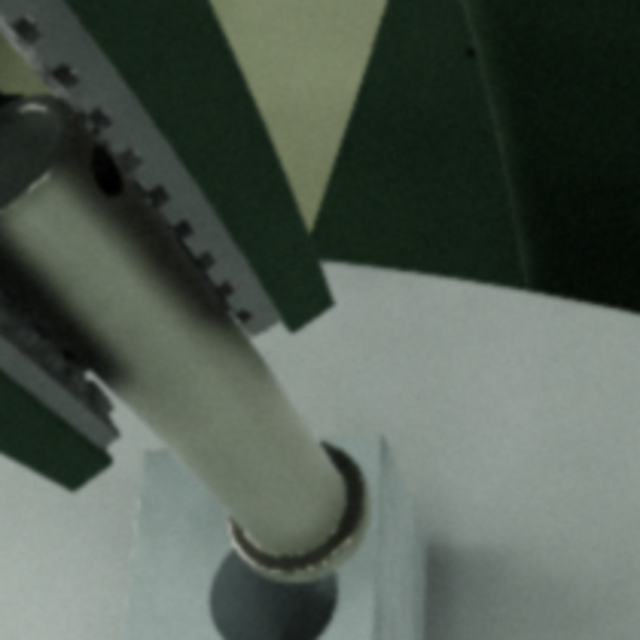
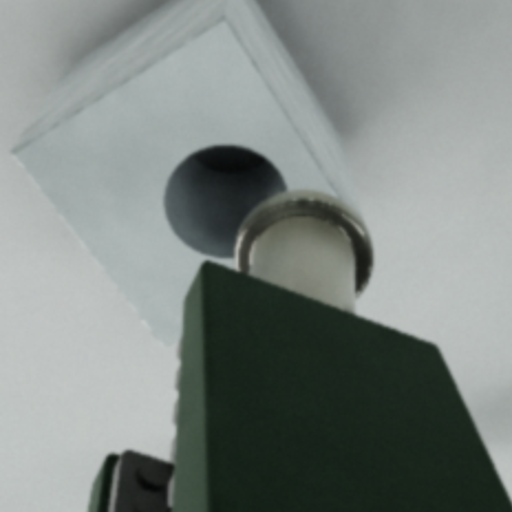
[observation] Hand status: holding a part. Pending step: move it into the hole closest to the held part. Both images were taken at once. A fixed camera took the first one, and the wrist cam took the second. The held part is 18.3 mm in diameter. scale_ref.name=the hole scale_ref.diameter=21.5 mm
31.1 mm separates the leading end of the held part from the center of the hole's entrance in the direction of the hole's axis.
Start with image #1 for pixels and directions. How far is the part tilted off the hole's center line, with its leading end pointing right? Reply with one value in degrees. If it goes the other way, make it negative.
3
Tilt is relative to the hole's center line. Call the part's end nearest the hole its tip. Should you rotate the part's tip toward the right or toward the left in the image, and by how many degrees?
Toward the left, 3°
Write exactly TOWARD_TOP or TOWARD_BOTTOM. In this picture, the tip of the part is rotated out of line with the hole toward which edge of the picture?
TOWARD_BOTTOM
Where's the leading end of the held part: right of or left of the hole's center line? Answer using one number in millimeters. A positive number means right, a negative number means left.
14
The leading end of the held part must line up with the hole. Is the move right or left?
left
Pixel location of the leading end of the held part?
[302, 516]
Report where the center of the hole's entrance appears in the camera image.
[272, 594]
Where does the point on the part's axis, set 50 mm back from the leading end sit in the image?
[96, 264]
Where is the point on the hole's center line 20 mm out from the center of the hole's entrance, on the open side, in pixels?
[230, 551]
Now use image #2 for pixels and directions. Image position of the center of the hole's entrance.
[226, 203]
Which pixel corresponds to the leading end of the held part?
[303, 250]
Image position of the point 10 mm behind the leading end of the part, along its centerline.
[301, 286]
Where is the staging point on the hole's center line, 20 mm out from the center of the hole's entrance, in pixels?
[222, 259]
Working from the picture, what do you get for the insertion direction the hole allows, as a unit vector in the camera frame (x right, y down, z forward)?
[0.06, -0.44, 0.89]
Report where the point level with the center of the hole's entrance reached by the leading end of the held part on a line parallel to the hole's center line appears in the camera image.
[294, 162]
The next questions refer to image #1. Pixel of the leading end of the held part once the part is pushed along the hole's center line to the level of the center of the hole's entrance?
[356, 591]
